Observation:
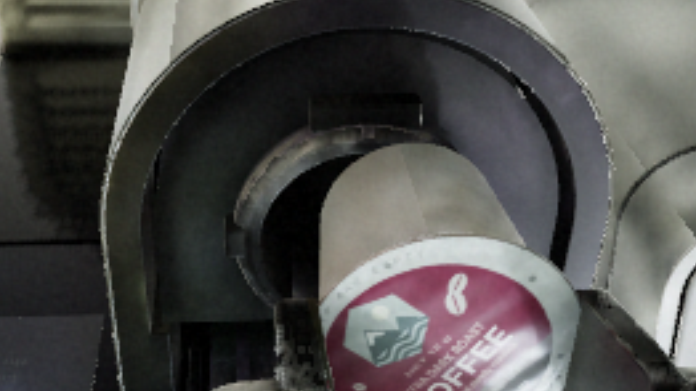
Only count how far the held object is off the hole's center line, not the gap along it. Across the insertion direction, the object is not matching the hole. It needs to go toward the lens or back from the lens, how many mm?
Back from the lens, 8.7 mm.
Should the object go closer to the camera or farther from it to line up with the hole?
Farther
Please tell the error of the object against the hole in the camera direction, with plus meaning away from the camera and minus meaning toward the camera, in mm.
-8.7 mm
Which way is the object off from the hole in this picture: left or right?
right
